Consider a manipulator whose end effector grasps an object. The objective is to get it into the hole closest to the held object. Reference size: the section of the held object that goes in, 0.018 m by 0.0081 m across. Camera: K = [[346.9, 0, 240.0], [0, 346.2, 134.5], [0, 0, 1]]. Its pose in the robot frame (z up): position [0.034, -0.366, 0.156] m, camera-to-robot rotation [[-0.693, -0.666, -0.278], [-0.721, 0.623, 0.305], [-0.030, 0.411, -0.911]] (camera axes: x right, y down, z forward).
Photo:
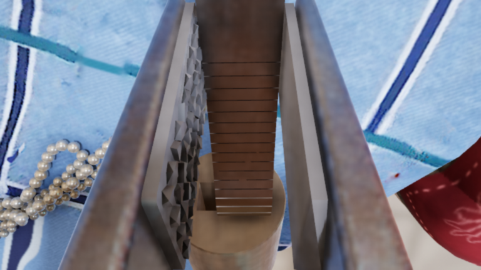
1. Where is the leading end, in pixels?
(244, 212)
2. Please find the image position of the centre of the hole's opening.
(227, 196)
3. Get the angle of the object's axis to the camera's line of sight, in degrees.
38.6°
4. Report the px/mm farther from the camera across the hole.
2.5
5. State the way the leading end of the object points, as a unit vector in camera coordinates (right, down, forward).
[0.02, 0.78, 0.63]
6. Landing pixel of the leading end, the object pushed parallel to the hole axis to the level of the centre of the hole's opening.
(244, 212)
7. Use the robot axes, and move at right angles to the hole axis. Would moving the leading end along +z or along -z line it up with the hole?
-z
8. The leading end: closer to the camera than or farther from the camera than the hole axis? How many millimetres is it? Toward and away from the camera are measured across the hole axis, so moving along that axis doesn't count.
closer, 6.7 mm
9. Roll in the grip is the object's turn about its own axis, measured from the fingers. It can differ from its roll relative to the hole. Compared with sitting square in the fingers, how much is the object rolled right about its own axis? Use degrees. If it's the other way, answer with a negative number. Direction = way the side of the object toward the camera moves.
0.6
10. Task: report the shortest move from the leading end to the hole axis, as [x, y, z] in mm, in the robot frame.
[6.3, 2.4, -5.5]
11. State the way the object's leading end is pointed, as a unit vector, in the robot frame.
[-0.71, 0.66, -0.25]
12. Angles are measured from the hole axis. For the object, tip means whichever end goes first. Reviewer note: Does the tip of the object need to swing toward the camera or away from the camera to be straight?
The tip needs to swing 13.5° away from the camera.
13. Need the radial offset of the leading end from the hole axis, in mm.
8.7 mm
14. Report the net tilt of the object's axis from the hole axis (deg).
13.5°
